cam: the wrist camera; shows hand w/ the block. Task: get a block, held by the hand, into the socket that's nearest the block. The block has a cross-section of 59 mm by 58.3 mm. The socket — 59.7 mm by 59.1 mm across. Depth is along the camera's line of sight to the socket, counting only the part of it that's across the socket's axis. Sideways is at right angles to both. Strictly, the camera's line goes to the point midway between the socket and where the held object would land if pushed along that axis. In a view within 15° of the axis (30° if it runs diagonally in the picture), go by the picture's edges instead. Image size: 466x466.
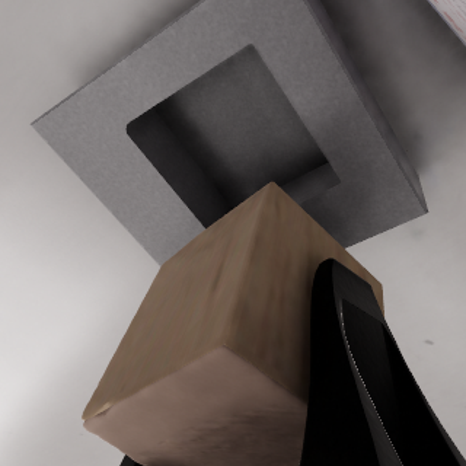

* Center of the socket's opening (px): x=232, y=155
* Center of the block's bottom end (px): x=270, y=272
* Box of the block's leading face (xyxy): [160, 178, 383, 342]
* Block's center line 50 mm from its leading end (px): x=239, y=409
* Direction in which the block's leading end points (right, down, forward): [0.08, -0.53, 0.85]
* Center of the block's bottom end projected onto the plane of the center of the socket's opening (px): x=279, y=241

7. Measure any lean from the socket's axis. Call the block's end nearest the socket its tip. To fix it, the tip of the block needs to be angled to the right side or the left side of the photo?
It needs to be angled to the right side.

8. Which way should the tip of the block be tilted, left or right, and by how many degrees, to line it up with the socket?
Right, 3 degrees

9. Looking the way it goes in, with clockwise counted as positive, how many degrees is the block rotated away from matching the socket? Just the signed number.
-9

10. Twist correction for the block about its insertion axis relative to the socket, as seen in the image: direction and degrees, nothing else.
clockwise 9°

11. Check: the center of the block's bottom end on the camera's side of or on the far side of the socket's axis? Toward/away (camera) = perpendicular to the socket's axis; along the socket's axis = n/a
Far side

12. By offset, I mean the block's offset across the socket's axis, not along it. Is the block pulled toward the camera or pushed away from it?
pushed

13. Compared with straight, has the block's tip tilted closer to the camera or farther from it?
Closer to the camera.

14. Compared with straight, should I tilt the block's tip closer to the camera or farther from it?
Farther from the camera.
